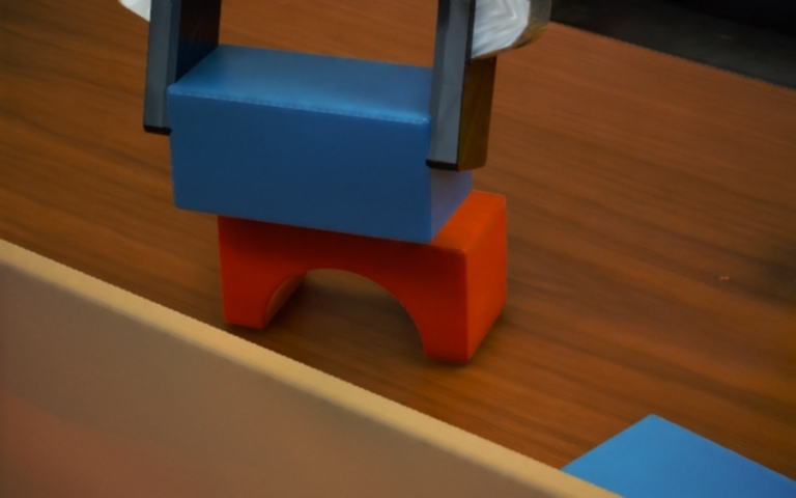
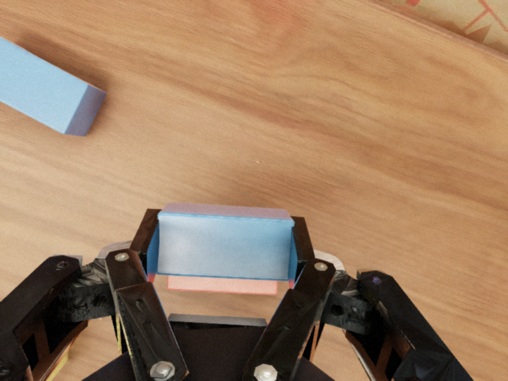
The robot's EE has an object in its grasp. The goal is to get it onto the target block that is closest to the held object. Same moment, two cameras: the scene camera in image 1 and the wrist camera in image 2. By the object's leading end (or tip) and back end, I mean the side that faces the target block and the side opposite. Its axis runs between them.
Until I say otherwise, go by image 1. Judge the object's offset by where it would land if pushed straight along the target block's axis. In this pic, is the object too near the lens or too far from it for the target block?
Too near
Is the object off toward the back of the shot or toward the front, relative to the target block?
Toward the front
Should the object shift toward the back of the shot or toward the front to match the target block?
Toward the back
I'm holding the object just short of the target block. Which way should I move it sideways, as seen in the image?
Right.
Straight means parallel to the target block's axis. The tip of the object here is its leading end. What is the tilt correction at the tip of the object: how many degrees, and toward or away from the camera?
2° away from the camera
